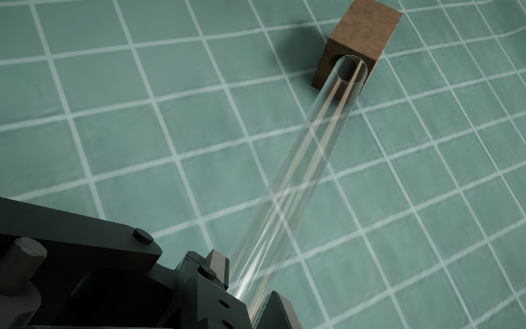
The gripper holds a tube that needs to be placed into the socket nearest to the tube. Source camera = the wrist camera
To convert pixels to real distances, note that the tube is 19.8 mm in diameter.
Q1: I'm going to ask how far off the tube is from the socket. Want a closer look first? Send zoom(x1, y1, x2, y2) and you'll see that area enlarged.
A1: zoom(260, 0, 450, 190)
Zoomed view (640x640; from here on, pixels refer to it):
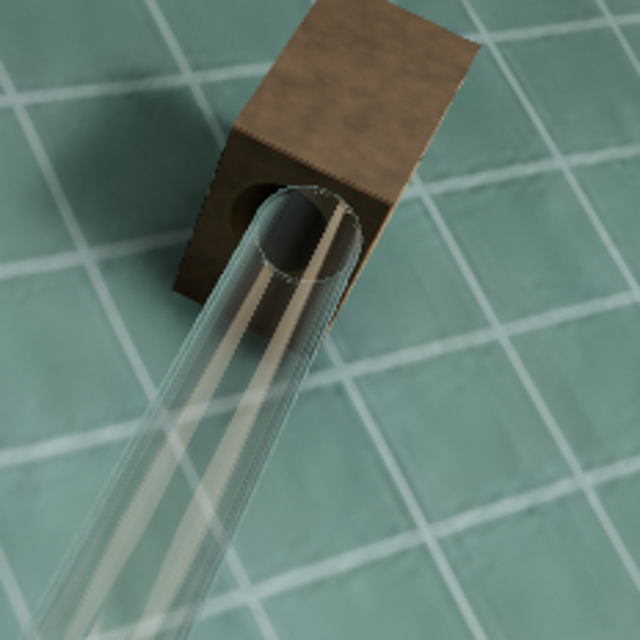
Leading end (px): (307, 235)
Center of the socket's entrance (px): (279, 228)
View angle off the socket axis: 43°
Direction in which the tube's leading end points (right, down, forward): [0.37, -0.61, 0.70]
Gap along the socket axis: 1.4 cm
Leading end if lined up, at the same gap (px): (250, 274)
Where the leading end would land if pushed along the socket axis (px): (335, 188)
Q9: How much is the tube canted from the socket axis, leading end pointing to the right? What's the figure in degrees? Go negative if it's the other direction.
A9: -2
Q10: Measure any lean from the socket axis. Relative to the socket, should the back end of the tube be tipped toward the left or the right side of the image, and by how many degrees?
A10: Toward the left side, 2 degrees
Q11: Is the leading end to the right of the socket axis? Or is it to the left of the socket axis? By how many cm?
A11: 0.5 cm right
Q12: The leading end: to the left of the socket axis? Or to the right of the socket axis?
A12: Right
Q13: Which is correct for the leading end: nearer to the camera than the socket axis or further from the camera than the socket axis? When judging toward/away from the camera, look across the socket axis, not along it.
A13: Nearer
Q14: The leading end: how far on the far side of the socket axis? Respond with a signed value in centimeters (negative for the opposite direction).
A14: -1.5
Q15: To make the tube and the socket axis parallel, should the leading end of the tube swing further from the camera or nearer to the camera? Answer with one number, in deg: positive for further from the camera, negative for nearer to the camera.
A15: -13
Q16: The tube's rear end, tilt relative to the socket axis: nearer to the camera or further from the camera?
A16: Nearer
